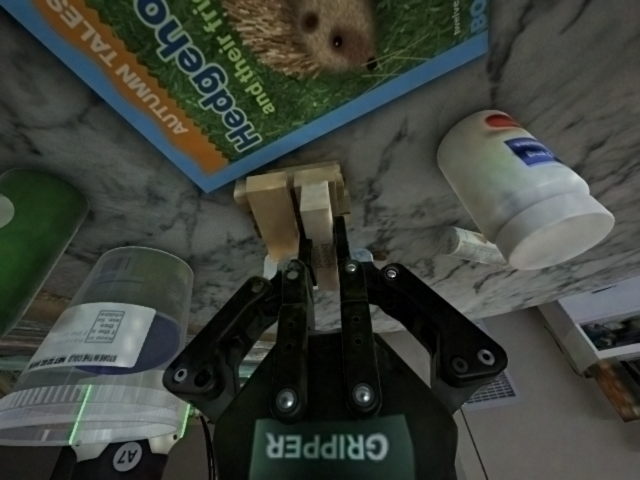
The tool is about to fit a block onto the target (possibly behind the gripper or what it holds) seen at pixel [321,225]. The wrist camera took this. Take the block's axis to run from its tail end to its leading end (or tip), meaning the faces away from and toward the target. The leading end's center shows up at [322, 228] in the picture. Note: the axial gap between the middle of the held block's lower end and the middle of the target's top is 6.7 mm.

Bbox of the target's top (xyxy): [292, 179, 342, 259]
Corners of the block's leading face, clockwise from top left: [301, 183], [327, 180], [338, 263], [318, 264]
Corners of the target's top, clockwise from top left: [292, 186], [335, 179], [342, 254], [311, 259]
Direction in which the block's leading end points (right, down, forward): [0.00, -0.71, 0.71]
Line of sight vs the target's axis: 47.5°
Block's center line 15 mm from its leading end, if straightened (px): [324, 245]
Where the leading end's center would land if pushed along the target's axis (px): [321, 221]

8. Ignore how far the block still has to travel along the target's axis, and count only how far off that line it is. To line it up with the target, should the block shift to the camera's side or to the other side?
the other side

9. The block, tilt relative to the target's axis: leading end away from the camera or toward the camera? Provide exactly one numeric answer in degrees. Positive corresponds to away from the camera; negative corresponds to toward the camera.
+5.8

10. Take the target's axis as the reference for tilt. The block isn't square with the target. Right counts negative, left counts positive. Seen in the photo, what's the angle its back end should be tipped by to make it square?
-5.4°

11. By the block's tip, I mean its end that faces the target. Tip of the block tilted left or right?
Right
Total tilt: 7.9°
